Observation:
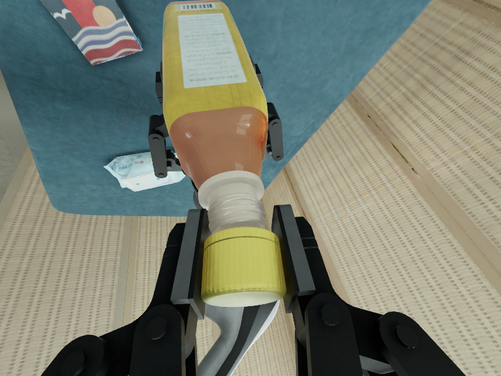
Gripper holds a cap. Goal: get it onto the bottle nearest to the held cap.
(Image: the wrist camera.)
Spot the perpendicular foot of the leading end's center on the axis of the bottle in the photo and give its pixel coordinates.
(242, 247)
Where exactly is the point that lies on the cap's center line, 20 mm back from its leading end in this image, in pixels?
(244, 295)
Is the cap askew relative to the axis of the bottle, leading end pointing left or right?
Right
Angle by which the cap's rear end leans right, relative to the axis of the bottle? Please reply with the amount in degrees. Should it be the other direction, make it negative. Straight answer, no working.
-8
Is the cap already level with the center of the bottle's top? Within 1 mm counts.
No
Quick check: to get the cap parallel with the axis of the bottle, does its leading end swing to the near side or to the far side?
Near side
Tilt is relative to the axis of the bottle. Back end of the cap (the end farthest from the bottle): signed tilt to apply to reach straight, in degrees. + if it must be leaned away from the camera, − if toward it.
5°
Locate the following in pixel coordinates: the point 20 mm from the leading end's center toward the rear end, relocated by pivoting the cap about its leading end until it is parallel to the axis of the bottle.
(252, 295)
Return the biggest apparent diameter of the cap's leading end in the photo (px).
74 px
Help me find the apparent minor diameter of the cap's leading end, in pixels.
31 px
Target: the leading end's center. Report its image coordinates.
(241, 243)
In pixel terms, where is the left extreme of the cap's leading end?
(205, 246)
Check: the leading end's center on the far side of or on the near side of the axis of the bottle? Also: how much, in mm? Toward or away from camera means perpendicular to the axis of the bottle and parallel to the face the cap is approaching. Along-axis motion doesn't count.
Near side, 6 mm
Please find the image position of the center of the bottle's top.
(239, 231)
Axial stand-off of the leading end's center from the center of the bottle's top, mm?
8 mm
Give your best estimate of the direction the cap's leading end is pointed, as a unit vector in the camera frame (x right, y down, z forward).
[-0.07, -0.79, 0.61]
